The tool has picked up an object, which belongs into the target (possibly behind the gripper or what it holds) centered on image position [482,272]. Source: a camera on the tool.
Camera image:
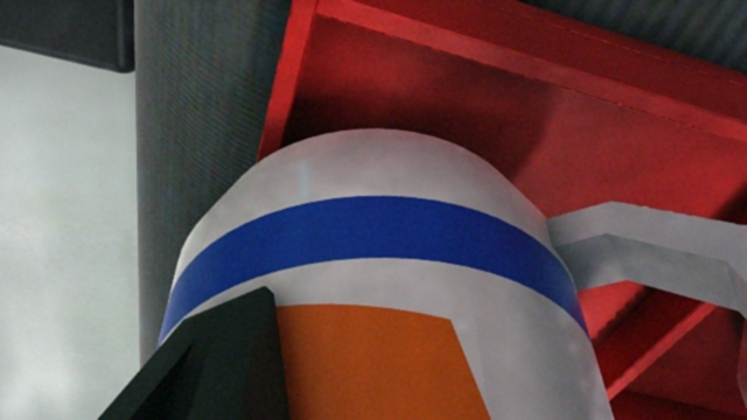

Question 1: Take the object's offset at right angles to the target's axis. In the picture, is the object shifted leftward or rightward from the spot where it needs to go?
It's shifted leftward.
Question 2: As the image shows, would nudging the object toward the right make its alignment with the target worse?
No
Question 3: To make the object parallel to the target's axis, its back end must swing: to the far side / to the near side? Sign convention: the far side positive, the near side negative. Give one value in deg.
0
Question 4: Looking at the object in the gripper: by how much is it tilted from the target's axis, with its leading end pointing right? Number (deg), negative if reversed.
-5
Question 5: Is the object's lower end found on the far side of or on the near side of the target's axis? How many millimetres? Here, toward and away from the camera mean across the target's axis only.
Near side, 9 mm
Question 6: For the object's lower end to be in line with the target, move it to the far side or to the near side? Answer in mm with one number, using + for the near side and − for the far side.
-9
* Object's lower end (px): [371, 249]
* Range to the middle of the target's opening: 11.5 cm
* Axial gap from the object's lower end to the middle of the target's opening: 4 mm
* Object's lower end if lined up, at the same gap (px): [483, 289]
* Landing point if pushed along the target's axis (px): [373, 233]
